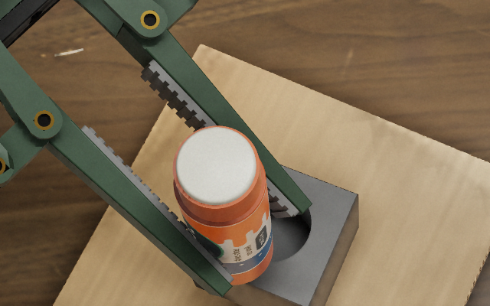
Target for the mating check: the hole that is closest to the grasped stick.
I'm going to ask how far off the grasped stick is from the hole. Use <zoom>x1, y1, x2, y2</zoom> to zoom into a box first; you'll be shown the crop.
<zoom>120, 86, 340, 306</zoom>
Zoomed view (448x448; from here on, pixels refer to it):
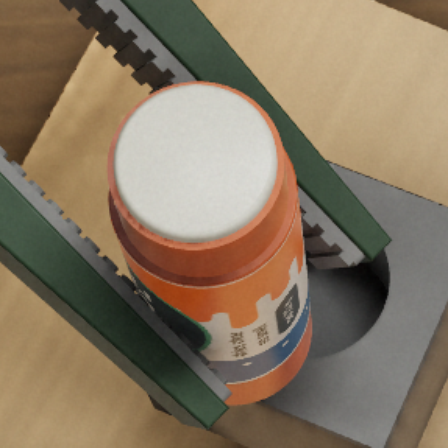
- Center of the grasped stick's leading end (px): (234,329)
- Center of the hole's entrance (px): (305,278)
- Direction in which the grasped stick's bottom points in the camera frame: [0.05, 0.32, 0.94]
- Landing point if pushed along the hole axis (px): (241,353)
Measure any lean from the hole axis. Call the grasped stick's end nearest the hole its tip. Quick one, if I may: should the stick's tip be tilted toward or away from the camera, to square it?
Toward
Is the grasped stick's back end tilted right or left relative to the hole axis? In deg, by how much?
Right, 1°
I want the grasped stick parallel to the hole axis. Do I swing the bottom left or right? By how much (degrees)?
Right, 1°
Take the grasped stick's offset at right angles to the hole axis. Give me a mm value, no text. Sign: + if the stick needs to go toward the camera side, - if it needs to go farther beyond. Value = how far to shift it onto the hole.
-10.7
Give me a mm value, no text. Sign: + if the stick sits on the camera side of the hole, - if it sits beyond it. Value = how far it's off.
10.7
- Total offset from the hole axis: 18.1 mm
